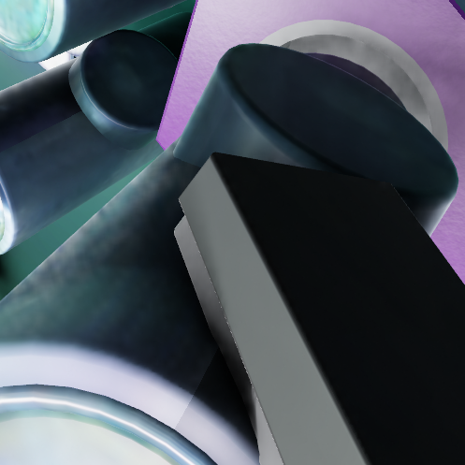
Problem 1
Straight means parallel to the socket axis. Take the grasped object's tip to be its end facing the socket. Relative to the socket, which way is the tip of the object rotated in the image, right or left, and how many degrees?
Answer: Left, 7 degrees
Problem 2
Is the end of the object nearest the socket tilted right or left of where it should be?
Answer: left
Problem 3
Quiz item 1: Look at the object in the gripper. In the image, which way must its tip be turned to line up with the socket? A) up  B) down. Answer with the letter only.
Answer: A
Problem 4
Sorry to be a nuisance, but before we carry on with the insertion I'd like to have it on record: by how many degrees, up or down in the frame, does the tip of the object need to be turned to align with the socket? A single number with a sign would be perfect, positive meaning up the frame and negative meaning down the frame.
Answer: +5°
